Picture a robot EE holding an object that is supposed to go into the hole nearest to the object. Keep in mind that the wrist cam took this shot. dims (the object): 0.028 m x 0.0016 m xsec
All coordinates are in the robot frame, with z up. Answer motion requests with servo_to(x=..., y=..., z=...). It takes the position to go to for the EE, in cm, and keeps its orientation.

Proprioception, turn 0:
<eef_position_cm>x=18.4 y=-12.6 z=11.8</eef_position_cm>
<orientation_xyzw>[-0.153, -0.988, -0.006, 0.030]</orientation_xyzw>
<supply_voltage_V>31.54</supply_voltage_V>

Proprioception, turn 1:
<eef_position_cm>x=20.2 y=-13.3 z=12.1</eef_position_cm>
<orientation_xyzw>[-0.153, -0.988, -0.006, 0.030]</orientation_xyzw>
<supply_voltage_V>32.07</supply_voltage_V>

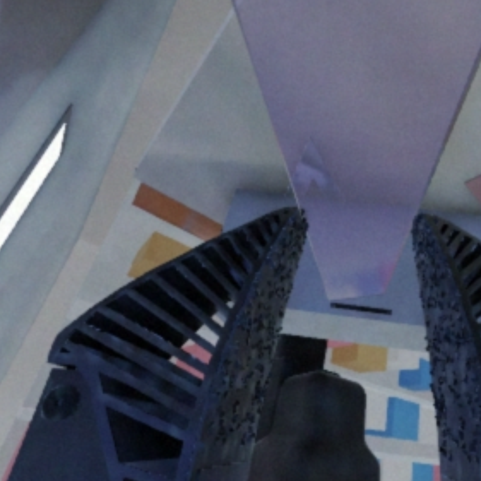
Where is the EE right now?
x=20.2 y=-13.3 z=12.1
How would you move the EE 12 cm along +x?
servo_to(x=32.2, y=-13.3, z=12.1)
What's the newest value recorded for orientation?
[-0.153, -0.988, -0.006, 0.030]
